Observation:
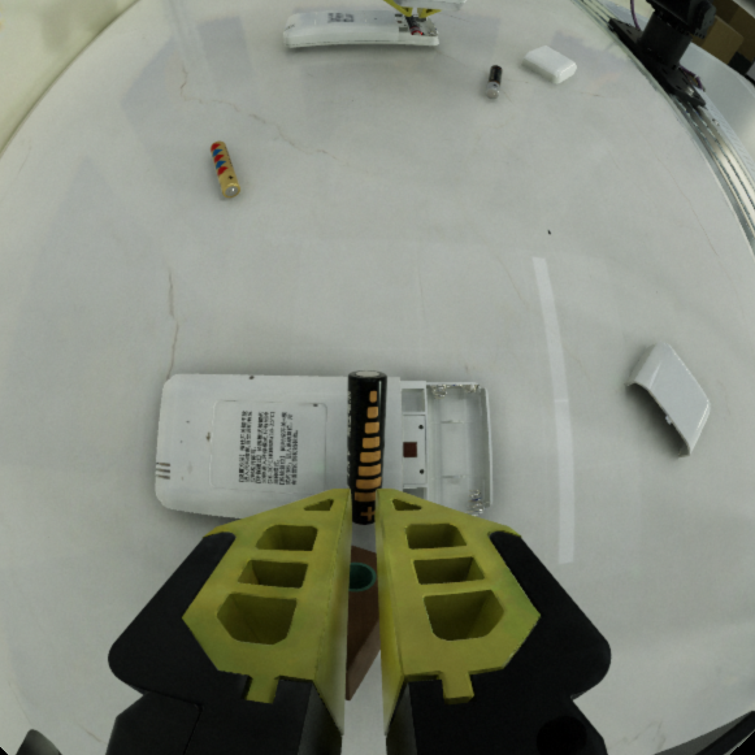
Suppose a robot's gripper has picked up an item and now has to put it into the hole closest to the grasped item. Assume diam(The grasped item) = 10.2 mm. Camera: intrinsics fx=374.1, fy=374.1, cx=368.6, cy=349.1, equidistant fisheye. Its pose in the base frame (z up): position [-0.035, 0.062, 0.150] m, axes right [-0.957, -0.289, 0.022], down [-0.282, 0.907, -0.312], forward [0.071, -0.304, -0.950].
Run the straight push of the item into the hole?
Not yet. Swing the item's rear end 4 deg closer to the camera, pivoting on its leading end. Move the item 2.6 mm left and 4.2 mm closer to the camera. Then push it straight in.
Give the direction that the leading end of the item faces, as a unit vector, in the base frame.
[-0.24, 0.85, -0.47]
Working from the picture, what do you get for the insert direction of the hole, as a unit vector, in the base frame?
[-0.24, 0.81, -0.53]
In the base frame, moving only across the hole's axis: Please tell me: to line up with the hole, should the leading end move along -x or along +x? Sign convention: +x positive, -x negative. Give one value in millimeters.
+1.8
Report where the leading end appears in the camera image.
(363, 518)
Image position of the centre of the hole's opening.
(355, 576)
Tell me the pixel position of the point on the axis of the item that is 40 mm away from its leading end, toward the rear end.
(367, 390)
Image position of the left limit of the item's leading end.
(346, 518)
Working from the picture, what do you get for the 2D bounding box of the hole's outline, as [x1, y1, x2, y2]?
[338, 564, 372, 589]
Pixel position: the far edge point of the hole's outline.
(355, 564)
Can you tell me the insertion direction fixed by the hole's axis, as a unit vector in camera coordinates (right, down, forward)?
[-0.01, 0.97, 0.24]
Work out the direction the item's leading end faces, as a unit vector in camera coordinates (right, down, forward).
[-0.03, 0.98, 0.17]
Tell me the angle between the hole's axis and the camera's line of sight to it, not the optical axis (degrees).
41 deg
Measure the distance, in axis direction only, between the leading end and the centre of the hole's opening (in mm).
21.9 mm
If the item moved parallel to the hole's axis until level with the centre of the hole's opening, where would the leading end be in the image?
(363, 567)
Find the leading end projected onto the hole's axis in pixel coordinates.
(354, 527)
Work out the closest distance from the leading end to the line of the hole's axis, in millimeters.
4.9 mm
